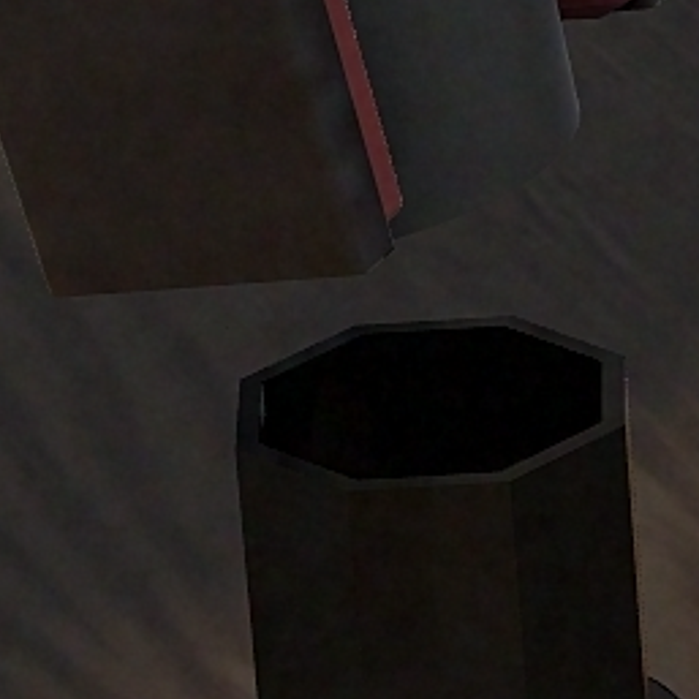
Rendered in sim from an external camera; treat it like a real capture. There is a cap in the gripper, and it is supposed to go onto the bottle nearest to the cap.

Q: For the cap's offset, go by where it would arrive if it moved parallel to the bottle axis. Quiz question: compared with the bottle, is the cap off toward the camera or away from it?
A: Toward it
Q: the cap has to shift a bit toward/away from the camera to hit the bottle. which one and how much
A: away, 3.5 mm
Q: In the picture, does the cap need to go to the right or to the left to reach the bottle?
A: It needs to go to the right.
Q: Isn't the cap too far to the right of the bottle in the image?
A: No
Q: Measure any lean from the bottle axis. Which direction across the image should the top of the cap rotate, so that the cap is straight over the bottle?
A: Right
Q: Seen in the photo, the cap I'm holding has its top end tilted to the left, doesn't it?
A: Yes
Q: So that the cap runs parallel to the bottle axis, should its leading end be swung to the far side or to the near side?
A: far side
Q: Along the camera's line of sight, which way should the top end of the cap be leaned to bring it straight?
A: Toward the camera
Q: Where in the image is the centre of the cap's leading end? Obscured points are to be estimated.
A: (328, 163)
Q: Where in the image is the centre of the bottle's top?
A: (429, 401)
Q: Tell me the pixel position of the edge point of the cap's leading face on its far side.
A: (324, 75)
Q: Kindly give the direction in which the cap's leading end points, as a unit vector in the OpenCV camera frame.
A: [0.22, 0.90, 0.36]
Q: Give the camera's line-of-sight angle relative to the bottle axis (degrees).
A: 65°
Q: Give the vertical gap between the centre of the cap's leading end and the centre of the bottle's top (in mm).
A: 18.2 mm
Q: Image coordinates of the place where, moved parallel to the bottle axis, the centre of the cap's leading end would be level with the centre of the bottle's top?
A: (352, 432)
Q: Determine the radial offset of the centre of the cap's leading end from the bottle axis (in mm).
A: 6.1 mm
